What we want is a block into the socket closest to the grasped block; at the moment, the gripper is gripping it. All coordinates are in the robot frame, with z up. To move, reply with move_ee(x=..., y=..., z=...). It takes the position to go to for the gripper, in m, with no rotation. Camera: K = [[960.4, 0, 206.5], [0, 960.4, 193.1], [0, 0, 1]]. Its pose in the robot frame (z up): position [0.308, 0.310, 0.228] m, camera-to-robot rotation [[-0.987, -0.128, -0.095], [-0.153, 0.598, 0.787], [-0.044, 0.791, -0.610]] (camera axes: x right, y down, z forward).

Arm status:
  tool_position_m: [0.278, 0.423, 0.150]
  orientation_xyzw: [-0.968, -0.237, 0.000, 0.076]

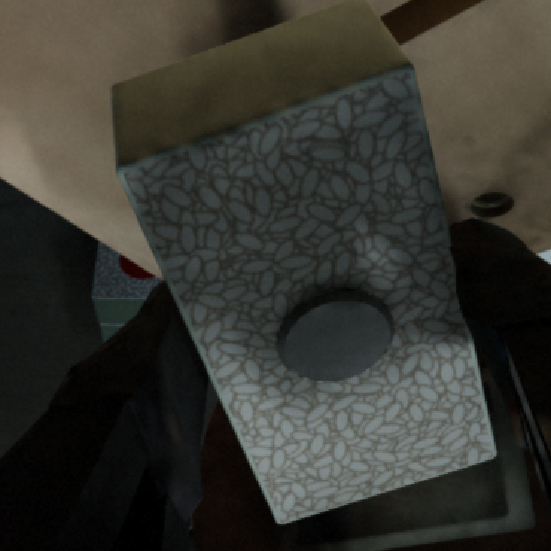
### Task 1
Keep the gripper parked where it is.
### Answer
move_ee(x=0.278, y=0.423, z=0.150)
